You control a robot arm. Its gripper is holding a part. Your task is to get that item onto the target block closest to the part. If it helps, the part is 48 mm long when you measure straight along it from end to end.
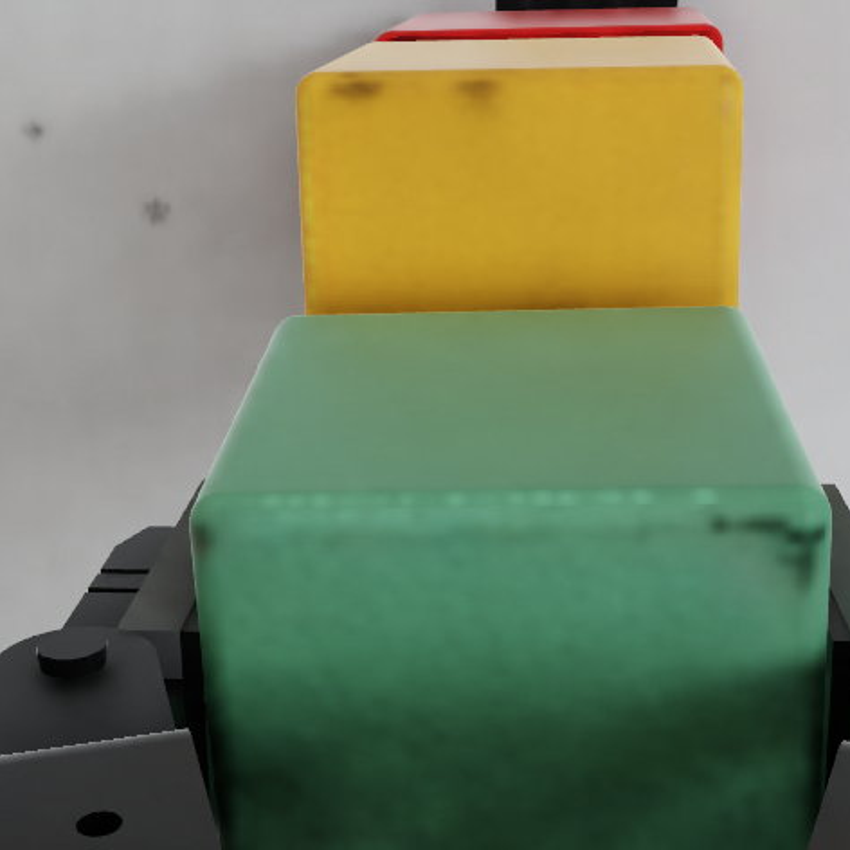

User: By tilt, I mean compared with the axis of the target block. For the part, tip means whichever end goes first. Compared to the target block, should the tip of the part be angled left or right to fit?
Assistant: Right.
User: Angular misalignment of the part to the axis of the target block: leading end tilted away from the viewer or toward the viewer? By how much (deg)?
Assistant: 3.2 deg toward
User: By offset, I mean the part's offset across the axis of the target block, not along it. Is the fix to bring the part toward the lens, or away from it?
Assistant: Toward the lens, 21.9 mm.
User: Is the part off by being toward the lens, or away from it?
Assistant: Away from the lens, 21.9 mm.
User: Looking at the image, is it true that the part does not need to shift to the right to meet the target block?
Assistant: Yes
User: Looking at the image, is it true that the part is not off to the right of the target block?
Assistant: No
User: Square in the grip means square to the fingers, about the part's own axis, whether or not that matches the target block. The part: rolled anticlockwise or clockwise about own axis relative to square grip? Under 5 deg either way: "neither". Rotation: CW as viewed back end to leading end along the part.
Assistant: neither
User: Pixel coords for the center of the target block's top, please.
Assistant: (516, 293)
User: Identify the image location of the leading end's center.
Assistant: (514, 520)
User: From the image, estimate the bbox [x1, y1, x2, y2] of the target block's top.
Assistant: [293, 69, 742, 502]
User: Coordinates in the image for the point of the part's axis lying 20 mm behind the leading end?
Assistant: (513, 611)
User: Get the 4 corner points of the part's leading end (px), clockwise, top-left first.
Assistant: (277, 311), (745, 301), (735, 715), (307, 716)
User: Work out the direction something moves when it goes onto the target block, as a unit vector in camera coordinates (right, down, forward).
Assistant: [0.13, -0.25, 0.96]
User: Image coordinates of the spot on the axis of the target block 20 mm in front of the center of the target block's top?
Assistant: (504, 340)
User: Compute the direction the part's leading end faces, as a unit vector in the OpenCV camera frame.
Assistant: [0.07, -0.31, 0.95]
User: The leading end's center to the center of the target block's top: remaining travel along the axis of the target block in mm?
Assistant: Can't tell exactly from nearly end-on: roughly 0 to 14 mm. A side view would settle it.
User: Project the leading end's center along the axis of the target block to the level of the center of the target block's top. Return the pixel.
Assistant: (519, 490)
